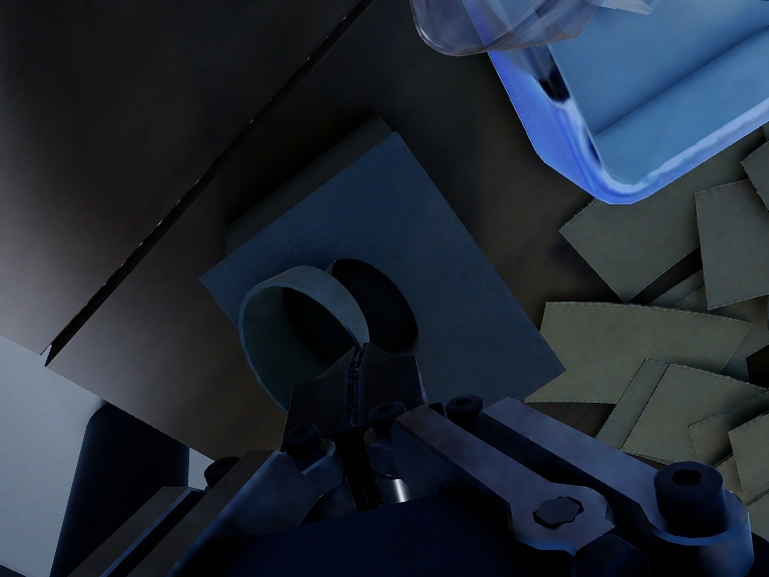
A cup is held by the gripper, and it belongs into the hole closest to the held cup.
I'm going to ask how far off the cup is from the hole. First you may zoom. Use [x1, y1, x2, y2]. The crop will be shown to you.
[170, 210, 460, 500]
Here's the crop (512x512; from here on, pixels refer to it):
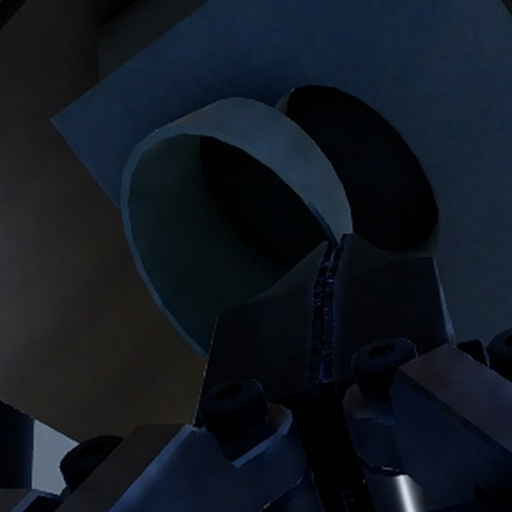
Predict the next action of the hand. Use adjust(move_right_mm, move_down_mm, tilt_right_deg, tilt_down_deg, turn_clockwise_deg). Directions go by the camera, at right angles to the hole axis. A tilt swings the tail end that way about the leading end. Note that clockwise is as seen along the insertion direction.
adjust(13.1, 1.7, -2, -3, 0)
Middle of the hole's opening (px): [353, 187]
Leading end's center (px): [275, 186]
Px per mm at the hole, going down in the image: 5.4
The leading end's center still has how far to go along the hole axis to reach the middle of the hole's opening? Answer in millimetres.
Unclear when looking along the axis: probably 0 to 16 mm. A side view would settle it.
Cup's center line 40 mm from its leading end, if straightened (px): [240, 236]
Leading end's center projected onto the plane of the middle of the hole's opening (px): [281, 178]
